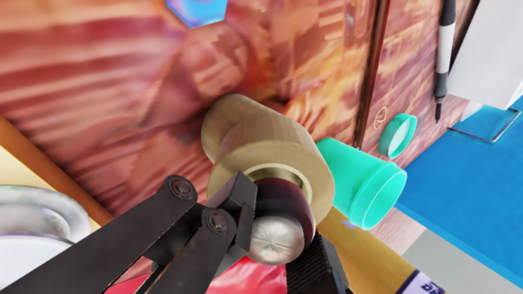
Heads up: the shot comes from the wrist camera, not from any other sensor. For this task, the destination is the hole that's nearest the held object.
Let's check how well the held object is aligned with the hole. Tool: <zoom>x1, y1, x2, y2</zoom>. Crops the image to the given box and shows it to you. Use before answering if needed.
<zoom>190, 120, 340, 270</zoom>
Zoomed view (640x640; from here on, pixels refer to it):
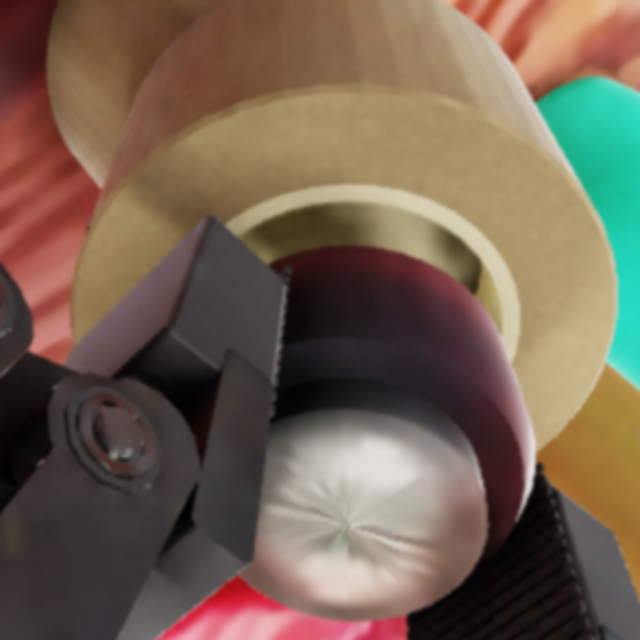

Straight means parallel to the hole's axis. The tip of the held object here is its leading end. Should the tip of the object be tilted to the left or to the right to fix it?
The tip should be tilted to the left.

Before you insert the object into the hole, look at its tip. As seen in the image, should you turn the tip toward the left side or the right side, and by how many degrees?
The left side, 5 degrees

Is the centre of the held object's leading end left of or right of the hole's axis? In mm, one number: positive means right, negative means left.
0

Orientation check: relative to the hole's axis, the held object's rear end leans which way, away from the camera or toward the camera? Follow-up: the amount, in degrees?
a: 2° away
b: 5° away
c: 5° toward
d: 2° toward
c

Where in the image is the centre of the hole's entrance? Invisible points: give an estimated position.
x=344, y=335

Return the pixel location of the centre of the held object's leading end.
x=352, y=379

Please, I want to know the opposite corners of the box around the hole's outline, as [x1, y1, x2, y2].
[187, 201, 502, 450]

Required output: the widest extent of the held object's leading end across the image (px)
311

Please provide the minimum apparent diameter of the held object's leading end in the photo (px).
253

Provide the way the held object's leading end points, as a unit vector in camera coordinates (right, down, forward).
[0.07, -0.37, 0.92]

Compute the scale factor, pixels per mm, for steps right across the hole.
10.1

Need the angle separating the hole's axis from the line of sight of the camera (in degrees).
40

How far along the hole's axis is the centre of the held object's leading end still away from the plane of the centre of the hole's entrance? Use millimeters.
6 mm

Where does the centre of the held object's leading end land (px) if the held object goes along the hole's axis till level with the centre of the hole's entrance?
x=348, y=336

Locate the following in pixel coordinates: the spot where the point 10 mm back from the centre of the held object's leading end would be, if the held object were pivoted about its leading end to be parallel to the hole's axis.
x=359, y=465

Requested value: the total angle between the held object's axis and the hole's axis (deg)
7
